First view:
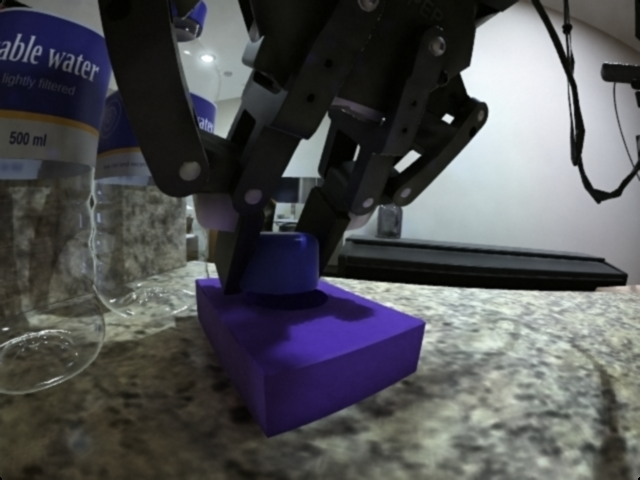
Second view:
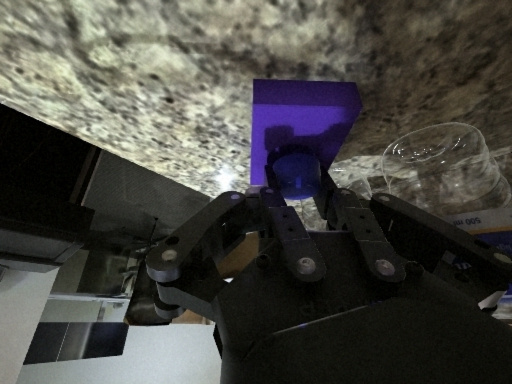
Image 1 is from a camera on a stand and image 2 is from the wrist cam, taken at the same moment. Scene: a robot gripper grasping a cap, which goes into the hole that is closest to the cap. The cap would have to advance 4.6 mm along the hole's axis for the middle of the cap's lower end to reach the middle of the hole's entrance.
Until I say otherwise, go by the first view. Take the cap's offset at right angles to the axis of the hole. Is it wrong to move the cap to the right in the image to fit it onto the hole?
No

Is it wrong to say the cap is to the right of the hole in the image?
Yes

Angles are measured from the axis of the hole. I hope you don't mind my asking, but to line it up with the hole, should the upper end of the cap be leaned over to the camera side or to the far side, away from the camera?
Camera side

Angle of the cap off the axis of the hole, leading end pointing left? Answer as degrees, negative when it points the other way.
-1

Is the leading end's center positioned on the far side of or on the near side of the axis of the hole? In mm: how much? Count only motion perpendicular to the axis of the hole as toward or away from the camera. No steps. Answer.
Near side, 0.6 mm

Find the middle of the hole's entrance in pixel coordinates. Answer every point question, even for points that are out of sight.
x=286, y=295

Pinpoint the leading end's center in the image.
x=278, y=284

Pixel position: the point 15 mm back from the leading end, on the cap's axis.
x=278, y=246

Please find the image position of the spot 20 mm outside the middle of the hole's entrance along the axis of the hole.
x=288, y=245

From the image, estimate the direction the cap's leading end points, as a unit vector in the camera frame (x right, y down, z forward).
[-0.02, 1.00, 0.06]

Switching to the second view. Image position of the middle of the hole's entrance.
x=290, y=159

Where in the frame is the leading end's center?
x=295, y=166

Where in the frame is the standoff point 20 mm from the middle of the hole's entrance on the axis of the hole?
x=292, y=184

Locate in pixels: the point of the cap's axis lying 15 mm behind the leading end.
x=297, y=185

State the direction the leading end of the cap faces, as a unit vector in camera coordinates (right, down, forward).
[0.00, -0.91, 0.42]

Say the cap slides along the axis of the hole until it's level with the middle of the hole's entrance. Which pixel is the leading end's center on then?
x=295, y=160

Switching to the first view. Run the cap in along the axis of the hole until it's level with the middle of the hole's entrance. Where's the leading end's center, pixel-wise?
x=278, y=295
